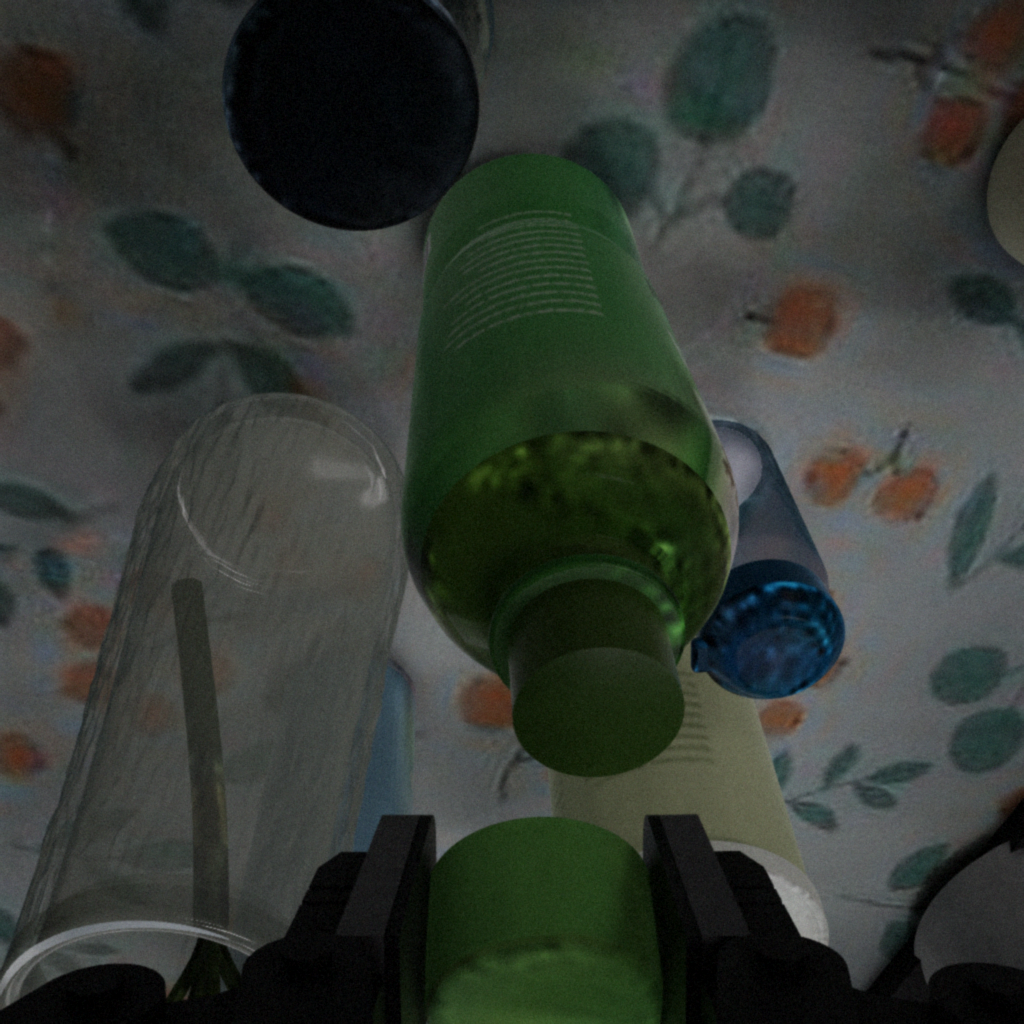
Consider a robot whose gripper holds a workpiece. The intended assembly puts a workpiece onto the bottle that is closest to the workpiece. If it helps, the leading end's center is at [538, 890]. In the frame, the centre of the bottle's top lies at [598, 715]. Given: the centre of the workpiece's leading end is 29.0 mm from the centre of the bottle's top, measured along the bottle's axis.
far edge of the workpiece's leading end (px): [548, 957]
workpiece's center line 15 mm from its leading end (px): [544, 995]
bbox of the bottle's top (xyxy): [512, 647, 684, 777]
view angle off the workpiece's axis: 53°
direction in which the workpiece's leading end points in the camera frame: [-0.03, -0.56, 0.83]
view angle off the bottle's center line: 43°
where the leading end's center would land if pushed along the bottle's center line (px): [527, 736]
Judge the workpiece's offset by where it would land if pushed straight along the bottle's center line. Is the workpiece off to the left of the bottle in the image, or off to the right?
It's off to the left.
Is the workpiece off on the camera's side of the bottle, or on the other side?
the other side
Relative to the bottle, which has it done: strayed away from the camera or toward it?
away
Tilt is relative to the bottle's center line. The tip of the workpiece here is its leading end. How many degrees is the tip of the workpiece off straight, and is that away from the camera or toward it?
2°, toward the camera
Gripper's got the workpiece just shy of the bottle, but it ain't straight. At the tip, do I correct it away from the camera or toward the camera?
Away
